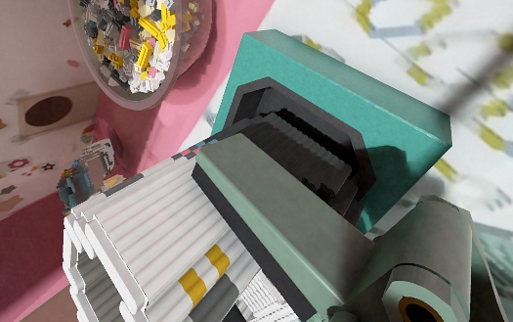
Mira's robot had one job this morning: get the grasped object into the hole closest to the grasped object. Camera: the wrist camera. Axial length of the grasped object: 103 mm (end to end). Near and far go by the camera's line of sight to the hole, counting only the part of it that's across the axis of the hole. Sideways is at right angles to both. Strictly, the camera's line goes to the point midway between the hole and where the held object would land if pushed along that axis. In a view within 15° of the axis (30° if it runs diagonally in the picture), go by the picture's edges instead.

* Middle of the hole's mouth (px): (283, 151)
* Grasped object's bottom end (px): (285, 177)
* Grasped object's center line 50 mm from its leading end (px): (234, 229)
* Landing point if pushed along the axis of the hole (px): (290, 171)
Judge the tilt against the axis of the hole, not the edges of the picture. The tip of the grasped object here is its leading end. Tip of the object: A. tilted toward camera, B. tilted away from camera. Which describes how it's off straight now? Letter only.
B
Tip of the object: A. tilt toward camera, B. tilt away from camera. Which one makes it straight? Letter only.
A
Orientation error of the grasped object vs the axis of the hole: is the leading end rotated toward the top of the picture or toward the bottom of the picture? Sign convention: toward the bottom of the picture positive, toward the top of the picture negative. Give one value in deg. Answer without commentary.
1.4
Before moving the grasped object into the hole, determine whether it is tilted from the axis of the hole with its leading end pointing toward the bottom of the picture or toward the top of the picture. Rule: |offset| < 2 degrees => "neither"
neither
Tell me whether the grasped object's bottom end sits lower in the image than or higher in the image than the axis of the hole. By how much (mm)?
Lower, 11.0 mm
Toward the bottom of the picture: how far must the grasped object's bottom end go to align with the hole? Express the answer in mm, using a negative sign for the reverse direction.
-11.0
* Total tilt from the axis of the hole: 3.3 degrees
